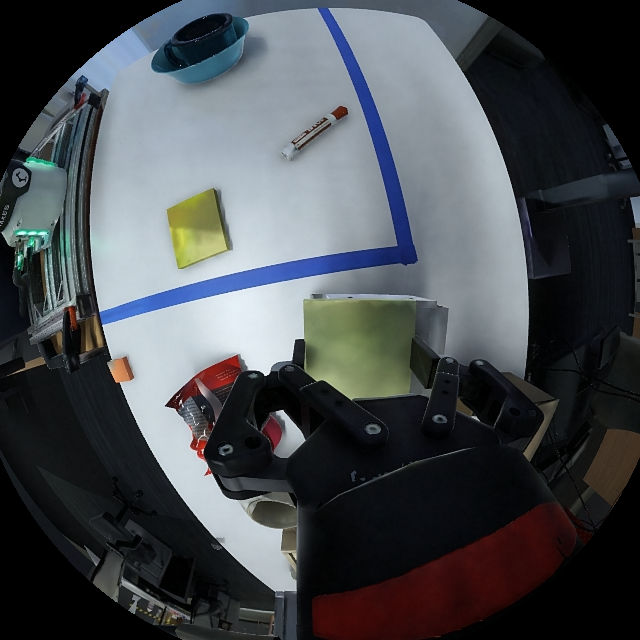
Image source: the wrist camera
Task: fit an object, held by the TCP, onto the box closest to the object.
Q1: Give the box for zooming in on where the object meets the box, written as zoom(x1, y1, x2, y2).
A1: zoom(200, 160, 550, 510)
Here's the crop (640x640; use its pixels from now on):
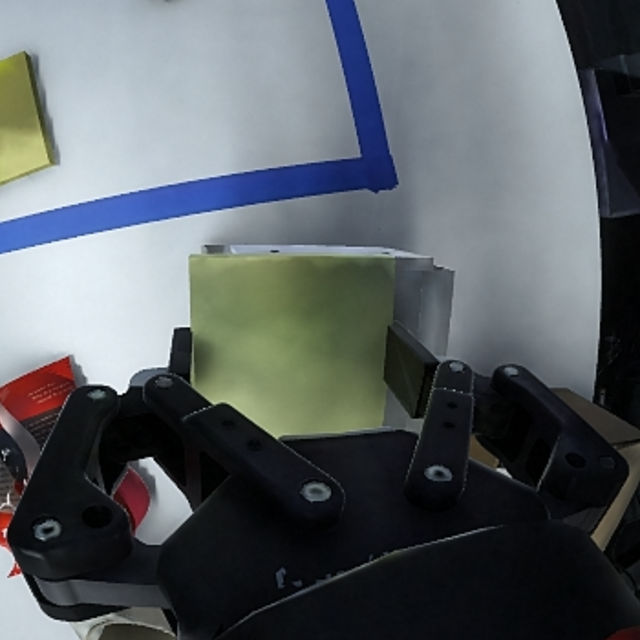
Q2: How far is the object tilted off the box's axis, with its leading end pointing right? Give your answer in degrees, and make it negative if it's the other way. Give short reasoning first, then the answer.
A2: Leading end at (291, 350)
10 mm back along its center line: (296, 358)
If it were straight, that would be at (296, 358)
The difference has a component of 0.3 px left
At about 2.63 px/mm, that's 0.3 / 2.63 = 0.1 mm
Its tail end leans asin(0.1 / 10) = 1° that way, so its leading end points right
Answer: 1
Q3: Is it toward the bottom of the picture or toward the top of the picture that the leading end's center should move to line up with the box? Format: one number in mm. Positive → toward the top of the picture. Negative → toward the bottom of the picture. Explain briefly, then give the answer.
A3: Leading end at (291, 350), box at (333, 396)
Gap along the axis ≈ 4.5 mm
Pushed straight on, it lands at (288, 346)
Its miss has a component of 51.5 px toward the top of the picture
Scale that way ≈ 2.27 px/mm
Offset = 51.5 / 2.27 = 22.7 mm
Answer: -22.7
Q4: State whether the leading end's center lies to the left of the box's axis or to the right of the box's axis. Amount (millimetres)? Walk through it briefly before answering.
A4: Leading end at (291, 350), box at (333, 396)
Gap along the axis ≈ 4.5 mm
Pushed straight on, it lands at (288, 346)
Its miss has a component of 48.4 px left
Scale that way ≈ 2.34 px/mm
Offset = 48.4 / 2.34 = 20.7 mm
Answer: 20.7 mm left
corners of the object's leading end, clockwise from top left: (190, 253), (388, 253), (373, 429), (194, 438)
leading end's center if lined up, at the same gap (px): (336, 400)
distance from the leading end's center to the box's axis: 30.7 mm
